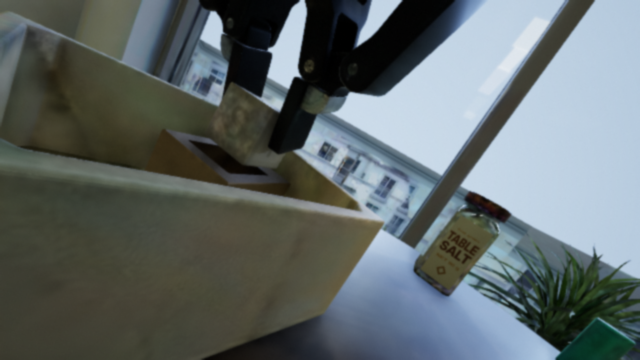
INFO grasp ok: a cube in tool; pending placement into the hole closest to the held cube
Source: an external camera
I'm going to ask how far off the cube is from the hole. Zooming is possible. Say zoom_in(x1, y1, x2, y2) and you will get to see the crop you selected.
zoom_in(140, 40, 310, 210)
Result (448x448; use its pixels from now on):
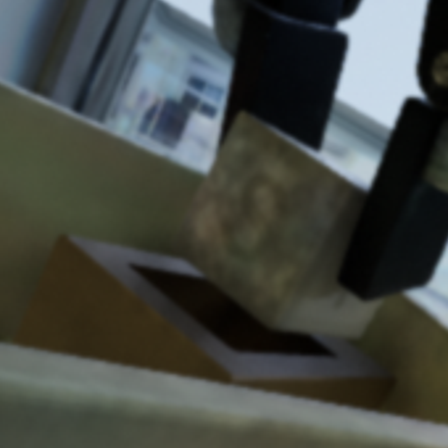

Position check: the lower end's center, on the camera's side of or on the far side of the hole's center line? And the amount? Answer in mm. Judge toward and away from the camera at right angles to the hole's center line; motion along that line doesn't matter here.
far side, 2 mm

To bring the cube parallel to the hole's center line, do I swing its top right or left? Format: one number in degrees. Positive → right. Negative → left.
-2

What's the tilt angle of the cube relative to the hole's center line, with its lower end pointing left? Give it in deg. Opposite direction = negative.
2

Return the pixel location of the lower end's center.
[269, 298]

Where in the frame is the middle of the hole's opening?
[240, 313]

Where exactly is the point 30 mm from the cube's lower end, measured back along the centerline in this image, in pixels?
[340, 169]

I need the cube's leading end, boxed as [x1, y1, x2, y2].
[166, 247, 359, 342]

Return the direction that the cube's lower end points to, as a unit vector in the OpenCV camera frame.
[-0.53, 0.83, 0.19]

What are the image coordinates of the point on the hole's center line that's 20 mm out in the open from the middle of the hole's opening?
[283, 227]

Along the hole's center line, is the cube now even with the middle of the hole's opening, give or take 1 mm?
no

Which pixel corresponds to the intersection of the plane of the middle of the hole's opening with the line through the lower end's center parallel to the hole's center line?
[258, 319]
